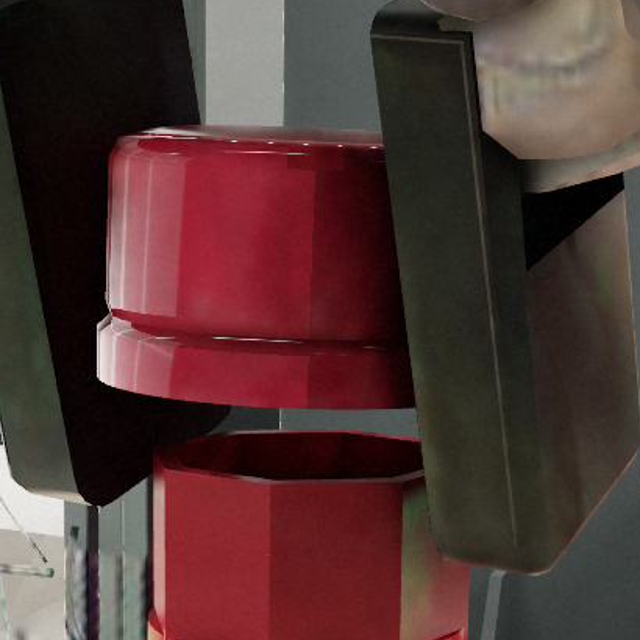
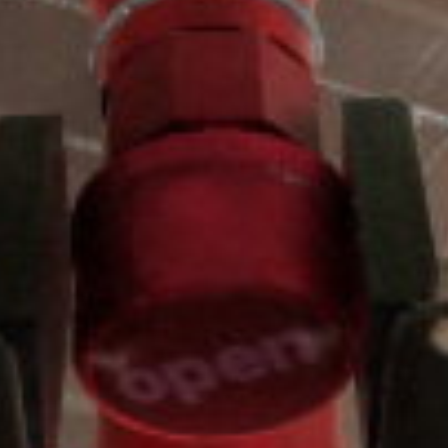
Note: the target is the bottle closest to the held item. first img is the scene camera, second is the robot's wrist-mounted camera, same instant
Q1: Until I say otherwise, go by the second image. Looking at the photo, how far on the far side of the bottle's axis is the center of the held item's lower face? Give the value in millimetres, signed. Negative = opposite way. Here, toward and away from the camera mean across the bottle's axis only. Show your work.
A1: The second image: leading end at [214, 222], bottle at [213, 188]
The first image: leading end at [299, 379], bottle at [310, 454]
Let g be the gap along the axis, d the offset away from the second image's camera, and s the offset to the right in the second image
s ≈ -0.1 mm
In the second image it looks 3.4 mm out along the axis: 0.77 g + 0.63 d = 3.4
In the first image it looks 5.4 mm out along the axis: 0.98 g + 0.15 d + 0.09 s = 5.4
Solving: g = 5.8 mm, d = -1.7 mm
Answer: -1.7

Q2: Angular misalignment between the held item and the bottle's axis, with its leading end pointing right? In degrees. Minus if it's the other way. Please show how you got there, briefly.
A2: Leading end at [214, 222]
10 mm back along its center line: [216, 303]
If it were straight, that would be at [218, 302]
The difference has a component of 1.6 px left
At about 10.16 px/mm, that's 1.6 / 10.16 = 0.2 mm
Its rear end leans asin(0.2 / 10) = 1° that way, so its leading end points right
Answer: 1

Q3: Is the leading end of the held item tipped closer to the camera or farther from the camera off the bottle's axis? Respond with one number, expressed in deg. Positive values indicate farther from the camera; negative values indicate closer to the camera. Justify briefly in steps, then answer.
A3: Leading end at [214, 222]
10 mm back along its center line: [216, 303]
If it were straight, that would be at [218, 302]
The difference has a component of 1.1 px farther from the camera
At about 6.12 px/mm, that's 1.1 / 6.12 = 0.2 mm
Its rear end leans asin(0.2 / 10) = 1° that way, so its leading end points closer to the camera
Answer: -1
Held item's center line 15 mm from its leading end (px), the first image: [306, 171]
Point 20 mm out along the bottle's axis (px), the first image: [313, 182]
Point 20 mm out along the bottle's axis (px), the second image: [221, 349]
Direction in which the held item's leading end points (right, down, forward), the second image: [-0.06, -0.67, 0.74]
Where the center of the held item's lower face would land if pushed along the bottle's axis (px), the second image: [212, 178]
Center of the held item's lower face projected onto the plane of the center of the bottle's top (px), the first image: [299, 458]
